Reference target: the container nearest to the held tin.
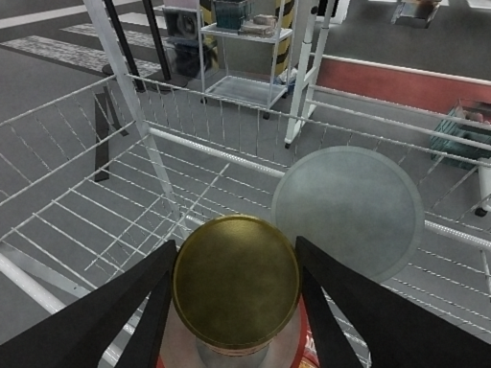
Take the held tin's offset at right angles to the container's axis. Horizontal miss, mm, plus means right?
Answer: 4.4 mm
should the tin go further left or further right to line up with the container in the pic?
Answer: further left
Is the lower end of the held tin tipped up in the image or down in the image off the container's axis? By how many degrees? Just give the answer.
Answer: 0°
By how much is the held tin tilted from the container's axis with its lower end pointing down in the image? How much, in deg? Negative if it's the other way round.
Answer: 0
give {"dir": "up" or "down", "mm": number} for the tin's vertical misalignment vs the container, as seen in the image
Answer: {"dir": "up", "mm": 7.2}
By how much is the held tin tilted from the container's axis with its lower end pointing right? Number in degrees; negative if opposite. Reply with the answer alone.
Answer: -1
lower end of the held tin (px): (237, 292)
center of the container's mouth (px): (230, 308)
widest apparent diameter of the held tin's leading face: 111 px
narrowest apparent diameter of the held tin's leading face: 101 px
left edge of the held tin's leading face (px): (186, 292)
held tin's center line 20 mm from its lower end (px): (237, 282)
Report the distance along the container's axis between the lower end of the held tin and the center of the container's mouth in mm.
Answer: Can't tell exactly when looking along the axis: about 0 to 17 mm. A look from the side would help.
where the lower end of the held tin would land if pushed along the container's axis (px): (237, 296)
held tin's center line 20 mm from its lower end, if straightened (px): (236, 281)
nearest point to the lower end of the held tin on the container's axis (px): (229, 305)
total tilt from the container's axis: 1°
